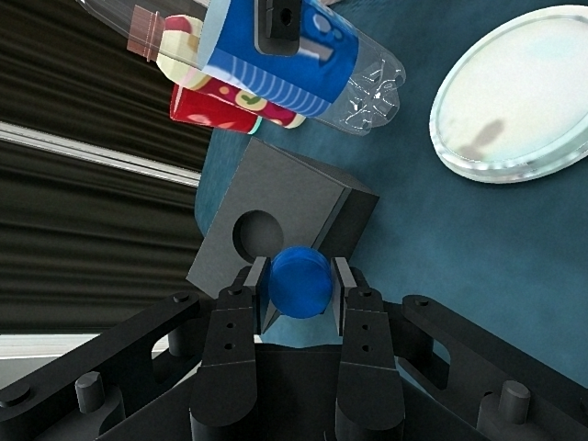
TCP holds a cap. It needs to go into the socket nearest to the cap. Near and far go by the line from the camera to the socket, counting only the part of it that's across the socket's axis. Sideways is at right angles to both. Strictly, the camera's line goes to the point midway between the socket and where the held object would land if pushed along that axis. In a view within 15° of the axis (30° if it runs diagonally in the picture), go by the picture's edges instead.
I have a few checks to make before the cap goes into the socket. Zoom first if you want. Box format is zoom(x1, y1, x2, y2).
zoom(180, 110, 460, 390)
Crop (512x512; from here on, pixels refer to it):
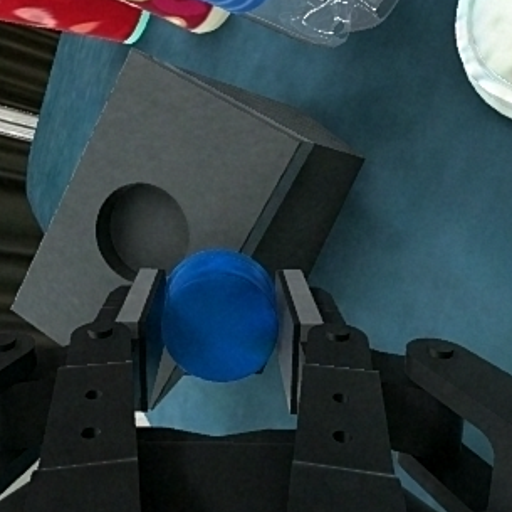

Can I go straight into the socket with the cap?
Not yet. Tilt the cap's rear end 16° toward the top of the picture and 9° further from the camera, pivoting on its leading end. Shift the cap 30.3 mm toward the top of the picture and 21.4 mm further from the camera. Then push it straight in.
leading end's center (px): (220, 302)
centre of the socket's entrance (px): (141, 233)
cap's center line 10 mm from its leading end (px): (220, 318)
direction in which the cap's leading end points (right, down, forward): [0.02, -0.24, 0.97]
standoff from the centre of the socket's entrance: 20.4 mm
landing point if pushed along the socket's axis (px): (237, 286)
